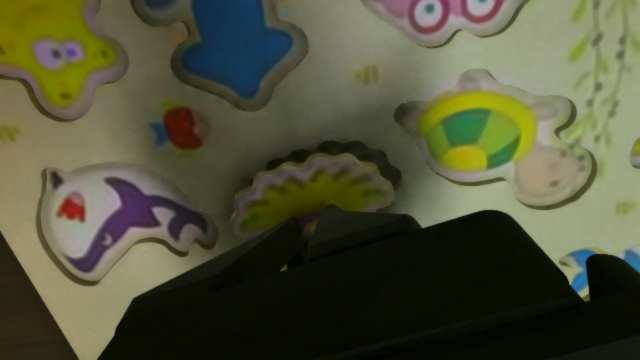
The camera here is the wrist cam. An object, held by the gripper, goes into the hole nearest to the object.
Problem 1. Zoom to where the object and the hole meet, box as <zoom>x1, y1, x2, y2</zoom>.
<zoom>160, 50, 470, 360</zoom>
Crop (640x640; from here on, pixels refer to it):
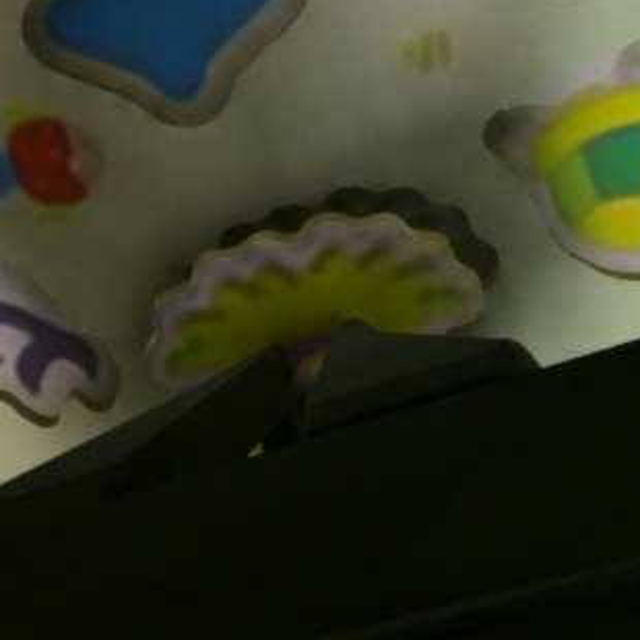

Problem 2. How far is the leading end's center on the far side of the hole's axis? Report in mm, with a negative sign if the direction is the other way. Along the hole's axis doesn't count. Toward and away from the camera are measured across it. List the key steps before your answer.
Leading end at [320, 350], hole at [340, 327]
Gap along the axis ≈ 7.0 mm
Pushed straight in, it lands at [319, 331]
Its miss has a component of 1.9 px to the far side
Scale that way ≈ 4.69 px/mm
Offset = 1.9 / 4.69 = 0.4 mm
So: 0.4

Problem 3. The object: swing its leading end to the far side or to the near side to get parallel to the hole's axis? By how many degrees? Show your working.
Leading end at [320, 350]
10 mm back along its center line: [323, 385]
If it were straight, that would be at [322, 381]
The difference has a component of 3.6 px to the far side
At about 5.01 px/mm, that's 3.6 / 5.01 = 0.7 mm
Its rear end leans asin(0.7 / 10) = 4° that way, so its leading end points to the near side
So: 4 deg to the far side

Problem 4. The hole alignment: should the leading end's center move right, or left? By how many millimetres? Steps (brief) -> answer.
Leading end at [320, 350], hole at [340, 327]
Gap along the axis ≈ 7.0 mm
Pushed straight in, it lands at [319, 331]
Its miss has a component of 21.8 px left
Scale that way ≈ 5.4 px/mm
Offset = 21.8 / 5.4 = 4.0 mm
So: 4.0 mm right

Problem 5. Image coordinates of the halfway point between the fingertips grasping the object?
[325, 365]

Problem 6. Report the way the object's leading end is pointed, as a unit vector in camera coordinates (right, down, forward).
[-0.06, -0.50, 0.86]

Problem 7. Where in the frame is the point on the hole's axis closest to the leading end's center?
[342, 347]
